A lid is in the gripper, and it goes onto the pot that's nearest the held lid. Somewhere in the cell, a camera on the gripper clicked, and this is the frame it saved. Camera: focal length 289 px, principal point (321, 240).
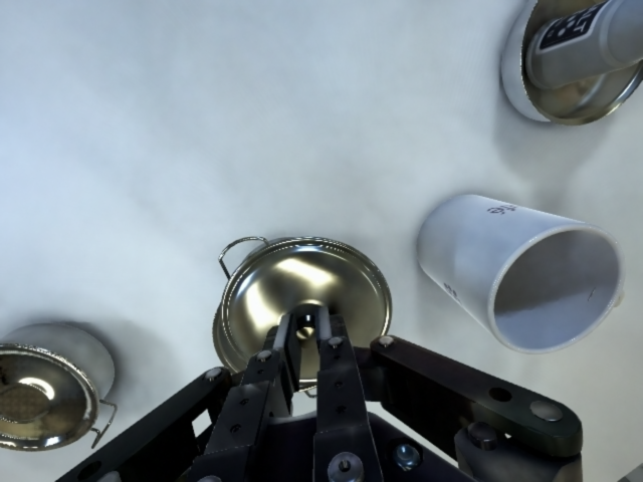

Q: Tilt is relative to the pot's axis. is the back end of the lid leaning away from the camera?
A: yes

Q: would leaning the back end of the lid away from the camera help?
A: no

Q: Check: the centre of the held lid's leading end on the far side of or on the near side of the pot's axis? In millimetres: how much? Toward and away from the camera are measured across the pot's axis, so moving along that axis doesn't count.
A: 20.6 mm to the near side

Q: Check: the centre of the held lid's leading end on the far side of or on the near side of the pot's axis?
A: near side

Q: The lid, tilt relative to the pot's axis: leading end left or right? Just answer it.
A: right

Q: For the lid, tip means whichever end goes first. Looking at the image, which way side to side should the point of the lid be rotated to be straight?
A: Left
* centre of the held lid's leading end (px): (307, 317)
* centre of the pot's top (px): (290, 334)
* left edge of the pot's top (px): (212, 341)
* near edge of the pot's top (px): (285, 264)
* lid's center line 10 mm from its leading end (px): (308, 328)
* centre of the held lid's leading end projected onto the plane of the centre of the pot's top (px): (306, 304)
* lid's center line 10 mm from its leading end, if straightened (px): (309, 327)
